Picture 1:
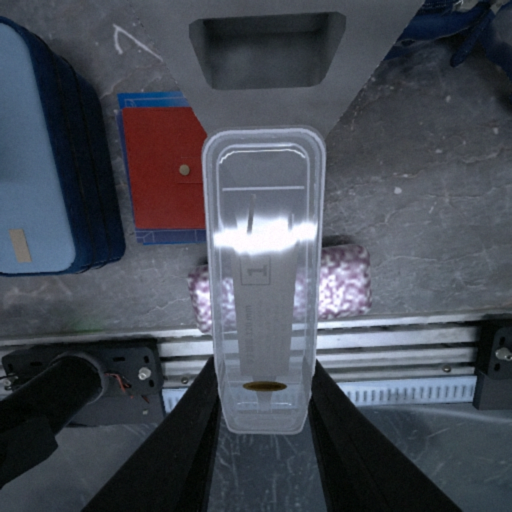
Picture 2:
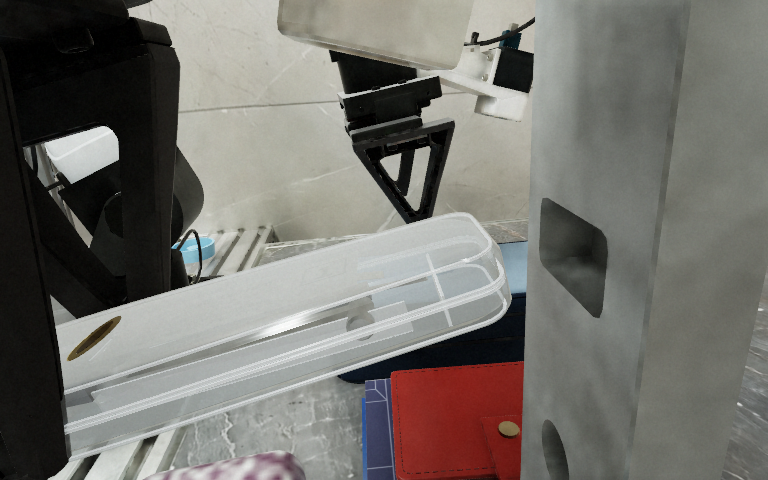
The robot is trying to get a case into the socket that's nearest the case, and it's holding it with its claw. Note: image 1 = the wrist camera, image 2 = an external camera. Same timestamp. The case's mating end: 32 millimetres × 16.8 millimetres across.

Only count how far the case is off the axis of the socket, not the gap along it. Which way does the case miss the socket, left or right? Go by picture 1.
left

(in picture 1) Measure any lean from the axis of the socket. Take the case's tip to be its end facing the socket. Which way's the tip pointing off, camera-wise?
Toward the camera.

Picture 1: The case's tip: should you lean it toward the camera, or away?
away
